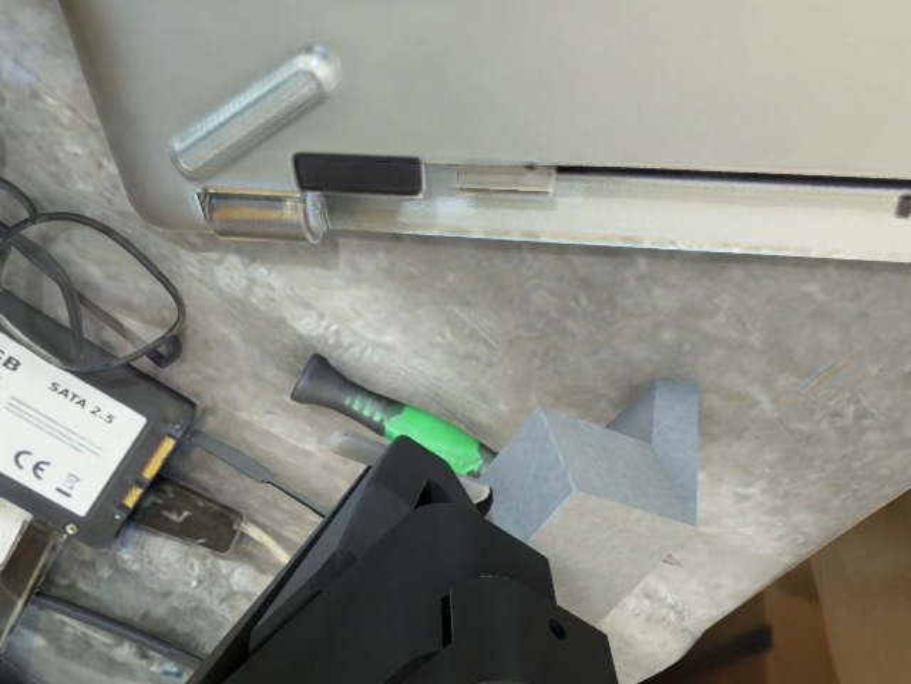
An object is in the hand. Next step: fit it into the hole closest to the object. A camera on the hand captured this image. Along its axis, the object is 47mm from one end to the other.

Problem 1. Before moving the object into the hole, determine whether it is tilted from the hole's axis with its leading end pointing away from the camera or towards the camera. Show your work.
If it were straight, the object would be seen about 56° from end-on
It's seen about 47° from end-on
Its rear end leans 56 - 47 = 9° towards the camera, so its leading end points away from the camera
=> Away
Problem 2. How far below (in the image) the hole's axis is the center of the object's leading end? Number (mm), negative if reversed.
-3.2
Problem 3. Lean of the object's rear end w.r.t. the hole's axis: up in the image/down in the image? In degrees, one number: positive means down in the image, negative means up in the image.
-3
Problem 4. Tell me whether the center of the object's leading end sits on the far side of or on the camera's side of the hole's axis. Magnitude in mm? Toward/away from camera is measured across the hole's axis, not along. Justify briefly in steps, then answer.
Leading end at (486, 496), hole at (481, 508)
Gap along the axis ≈ 2.5 mm
Pushed straight in, it lands at (495, 499)
Its miss has a component of 10.9 px towards the camera
Scale that way ≈ 2.3 px/mm
Offset = 10.9 / 2.3 = 4.7 mm
=> Camera's side, 4.7 mm
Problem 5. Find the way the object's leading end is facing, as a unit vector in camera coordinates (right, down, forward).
[0.71, 0.36, 0.61]
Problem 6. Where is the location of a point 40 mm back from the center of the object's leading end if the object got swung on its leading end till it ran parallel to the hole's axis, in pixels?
(338, 454)
